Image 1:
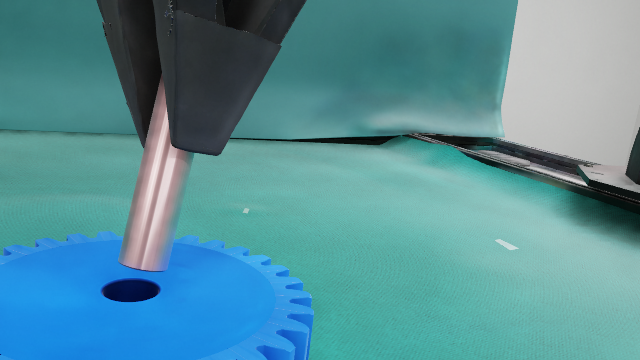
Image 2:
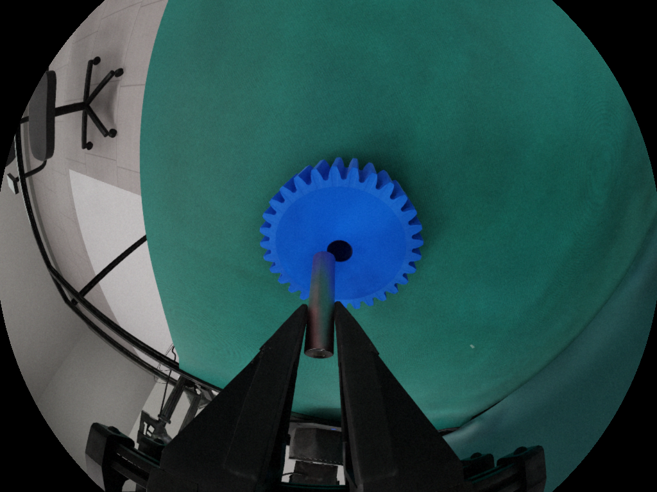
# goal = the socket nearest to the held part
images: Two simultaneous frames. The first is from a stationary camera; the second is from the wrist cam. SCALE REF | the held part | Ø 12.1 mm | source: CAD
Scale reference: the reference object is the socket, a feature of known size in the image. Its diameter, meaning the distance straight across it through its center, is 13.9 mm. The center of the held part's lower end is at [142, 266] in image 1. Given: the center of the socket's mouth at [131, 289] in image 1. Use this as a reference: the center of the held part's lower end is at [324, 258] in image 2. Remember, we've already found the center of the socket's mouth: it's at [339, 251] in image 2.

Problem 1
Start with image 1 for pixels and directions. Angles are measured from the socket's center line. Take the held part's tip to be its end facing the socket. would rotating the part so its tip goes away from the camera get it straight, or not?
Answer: yes
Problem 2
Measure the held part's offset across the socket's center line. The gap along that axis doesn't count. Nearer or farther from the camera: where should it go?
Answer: farther
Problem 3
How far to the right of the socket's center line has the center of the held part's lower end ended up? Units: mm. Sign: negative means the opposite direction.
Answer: 2
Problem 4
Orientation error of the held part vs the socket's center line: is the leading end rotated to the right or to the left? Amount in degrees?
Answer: Left, 10 degrees
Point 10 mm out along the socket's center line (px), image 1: [132, 254]
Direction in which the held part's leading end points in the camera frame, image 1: [-0.23, 0.97, 0.00]
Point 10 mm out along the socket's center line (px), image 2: [338, 261]
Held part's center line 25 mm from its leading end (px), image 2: [321, 297]
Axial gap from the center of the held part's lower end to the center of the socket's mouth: 10 mm
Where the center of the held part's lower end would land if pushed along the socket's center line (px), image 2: [326, 249]
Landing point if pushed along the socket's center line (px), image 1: [140, 301]
